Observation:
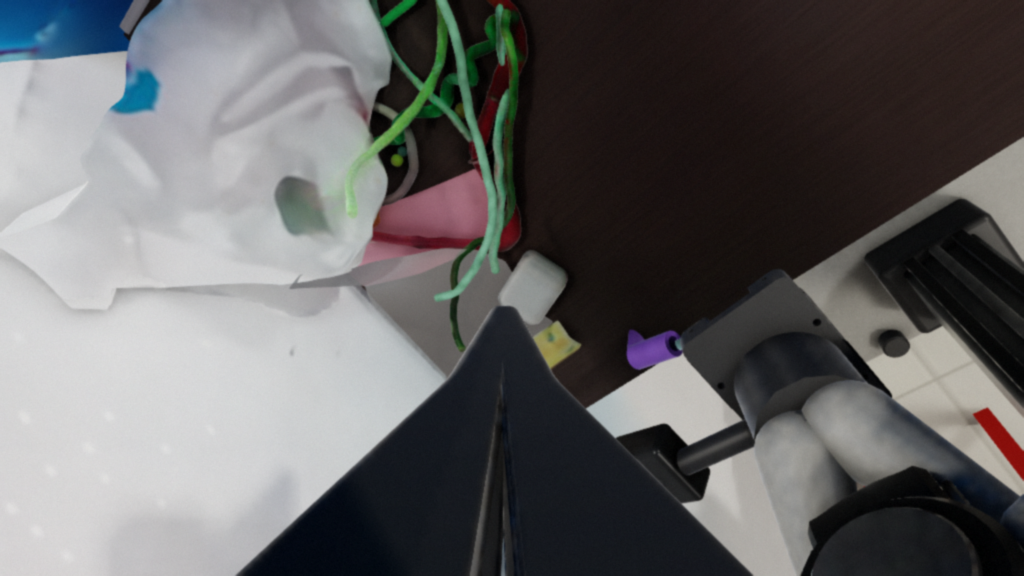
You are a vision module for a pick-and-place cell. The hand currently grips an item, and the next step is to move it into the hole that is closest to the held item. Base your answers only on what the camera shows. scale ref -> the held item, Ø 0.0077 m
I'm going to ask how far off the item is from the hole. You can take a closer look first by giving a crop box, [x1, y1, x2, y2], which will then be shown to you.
[620, 290, 720, 390]
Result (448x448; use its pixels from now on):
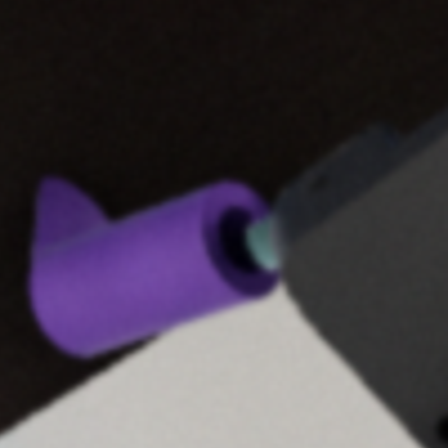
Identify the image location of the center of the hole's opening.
[243, 239]
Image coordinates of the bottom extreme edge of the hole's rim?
[256, 273]
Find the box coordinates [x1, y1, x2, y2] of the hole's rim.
[217, 205, 268, 273]
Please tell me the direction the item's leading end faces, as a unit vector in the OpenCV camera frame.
[-0.64, 0.47, 0.60]
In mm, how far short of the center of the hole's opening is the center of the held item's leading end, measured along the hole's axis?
4.8 mm
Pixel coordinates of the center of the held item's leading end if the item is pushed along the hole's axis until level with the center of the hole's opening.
[239, 255]
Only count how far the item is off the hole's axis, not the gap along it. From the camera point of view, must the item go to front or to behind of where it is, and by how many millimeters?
To behind, 2.5 mm
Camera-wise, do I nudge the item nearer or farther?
farther
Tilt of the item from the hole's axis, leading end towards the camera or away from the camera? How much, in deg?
Unclear from this view: somewhere between 16 deg towards and 13 deg away. I'd look again from closer, or from another side.
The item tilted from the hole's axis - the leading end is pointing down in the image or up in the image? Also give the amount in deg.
Unclear from this view: probably between 1 deg down and 30 deg down. A closer look or another angle would help.
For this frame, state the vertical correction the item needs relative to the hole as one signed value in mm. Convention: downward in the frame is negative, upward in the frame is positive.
+2.2 mm
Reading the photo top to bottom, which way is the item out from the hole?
Toward the bottom
